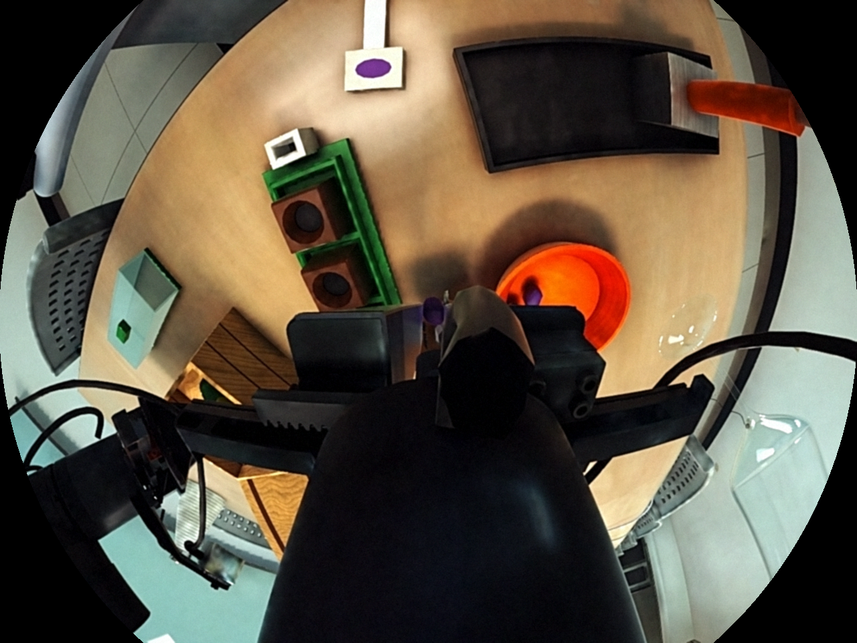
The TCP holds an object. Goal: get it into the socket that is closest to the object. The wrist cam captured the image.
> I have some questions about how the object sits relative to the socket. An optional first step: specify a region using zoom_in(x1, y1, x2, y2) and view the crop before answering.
zoom_in(400, 270, 500, 370)
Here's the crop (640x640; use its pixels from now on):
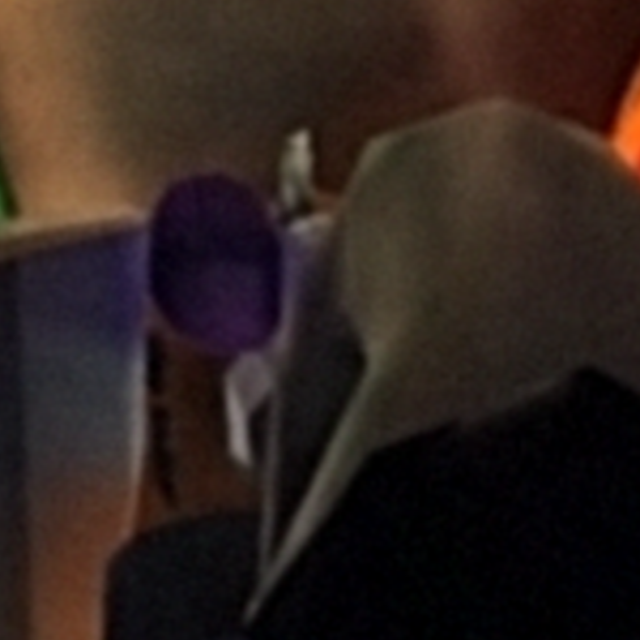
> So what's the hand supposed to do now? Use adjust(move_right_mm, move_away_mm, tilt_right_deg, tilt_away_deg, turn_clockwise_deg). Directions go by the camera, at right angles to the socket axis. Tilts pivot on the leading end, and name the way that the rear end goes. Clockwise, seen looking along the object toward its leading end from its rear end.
adjust(3.6, -3.3, -2, -16, 0)
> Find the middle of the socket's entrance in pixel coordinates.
[317, 398]
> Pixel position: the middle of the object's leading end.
[243, 331]
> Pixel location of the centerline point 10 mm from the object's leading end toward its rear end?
[210, 244]
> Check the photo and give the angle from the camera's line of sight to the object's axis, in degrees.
47
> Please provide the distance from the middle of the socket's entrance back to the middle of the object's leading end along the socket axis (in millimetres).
9.4
